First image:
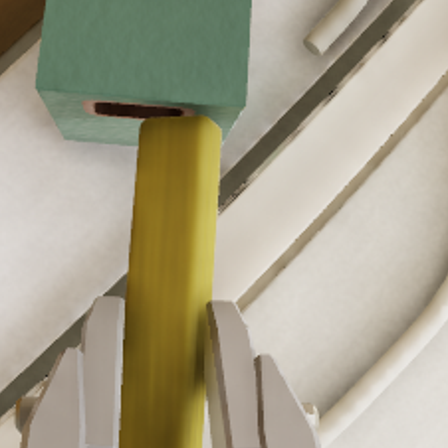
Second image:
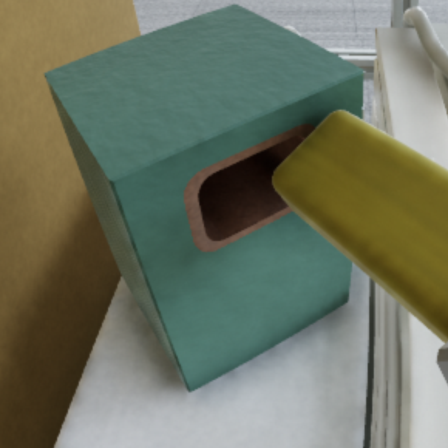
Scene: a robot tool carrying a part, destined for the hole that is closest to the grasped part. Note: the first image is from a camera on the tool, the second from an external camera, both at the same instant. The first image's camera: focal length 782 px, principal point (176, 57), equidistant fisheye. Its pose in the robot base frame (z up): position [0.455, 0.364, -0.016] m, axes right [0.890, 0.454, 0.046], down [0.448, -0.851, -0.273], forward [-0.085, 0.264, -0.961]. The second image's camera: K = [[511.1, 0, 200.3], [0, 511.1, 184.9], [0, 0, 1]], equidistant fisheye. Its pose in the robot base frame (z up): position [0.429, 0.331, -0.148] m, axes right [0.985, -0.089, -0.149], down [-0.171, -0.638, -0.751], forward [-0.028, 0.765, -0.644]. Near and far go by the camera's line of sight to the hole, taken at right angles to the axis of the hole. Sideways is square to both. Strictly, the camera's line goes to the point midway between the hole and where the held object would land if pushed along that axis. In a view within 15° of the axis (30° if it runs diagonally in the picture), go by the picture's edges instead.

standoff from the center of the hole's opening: 2 mm
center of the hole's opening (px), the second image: (257, 189)
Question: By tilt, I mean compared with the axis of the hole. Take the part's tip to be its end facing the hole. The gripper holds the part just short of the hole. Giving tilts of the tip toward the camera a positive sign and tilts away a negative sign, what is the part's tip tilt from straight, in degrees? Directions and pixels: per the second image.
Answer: -4°
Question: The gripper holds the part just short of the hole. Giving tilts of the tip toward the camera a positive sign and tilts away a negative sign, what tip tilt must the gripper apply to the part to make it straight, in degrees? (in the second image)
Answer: +4°
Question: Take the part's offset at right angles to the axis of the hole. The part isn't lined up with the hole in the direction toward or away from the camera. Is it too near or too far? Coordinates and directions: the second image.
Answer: Too far
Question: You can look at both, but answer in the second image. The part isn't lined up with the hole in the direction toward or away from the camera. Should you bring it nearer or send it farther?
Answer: Nearer
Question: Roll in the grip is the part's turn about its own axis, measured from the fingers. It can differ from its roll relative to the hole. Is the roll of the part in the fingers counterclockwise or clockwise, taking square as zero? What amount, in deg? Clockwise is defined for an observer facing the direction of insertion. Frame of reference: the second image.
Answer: counterclockwise, 27°
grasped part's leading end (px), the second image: (312, 156)
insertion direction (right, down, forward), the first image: [0.08, -0.96, 0.28]
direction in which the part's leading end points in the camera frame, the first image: [0.07, -0.93, 0.36]
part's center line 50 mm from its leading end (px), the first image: (166, 323)
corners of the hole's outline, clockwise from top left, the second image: (194, 181), (308, 129), (309, 195), (208, 247)
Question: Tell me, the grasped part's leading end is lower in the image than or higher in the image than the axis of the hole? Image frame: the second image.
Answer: higher
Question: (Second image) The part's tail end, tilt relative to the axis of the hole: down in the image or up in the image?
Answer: up
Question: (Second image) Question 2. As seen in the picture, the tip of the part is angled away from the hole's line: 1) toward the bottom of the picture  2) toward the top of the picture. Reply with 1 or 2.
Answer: 1
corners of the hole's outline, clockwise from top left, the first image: (91, 101), (185, 109), (182, 121), (95, 114)
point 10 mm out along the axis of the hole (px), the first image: (135, 150)
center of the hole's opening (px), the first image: (138, 111)
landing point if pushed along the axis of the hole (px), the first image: (181, 112)
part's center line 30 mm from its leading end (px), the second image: (435, 244)
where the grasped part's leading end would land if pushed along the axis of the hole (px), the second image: (305, 150)
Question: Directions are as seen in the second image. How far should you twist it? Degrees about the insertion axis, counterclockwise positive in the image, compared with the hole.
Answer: -25
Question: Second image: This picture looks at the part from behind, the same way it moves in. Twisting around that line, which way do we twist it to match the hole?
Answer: Clockwise.
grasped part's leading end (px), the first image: (181, 120)
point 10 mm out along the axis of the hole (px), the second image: (289, 221)
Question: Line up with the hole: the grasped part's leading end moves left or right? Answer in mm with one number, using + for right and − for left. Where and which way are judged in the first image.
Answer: -11
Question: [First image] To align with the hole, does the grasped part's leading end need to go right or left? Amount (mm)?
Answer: left, 11 mm
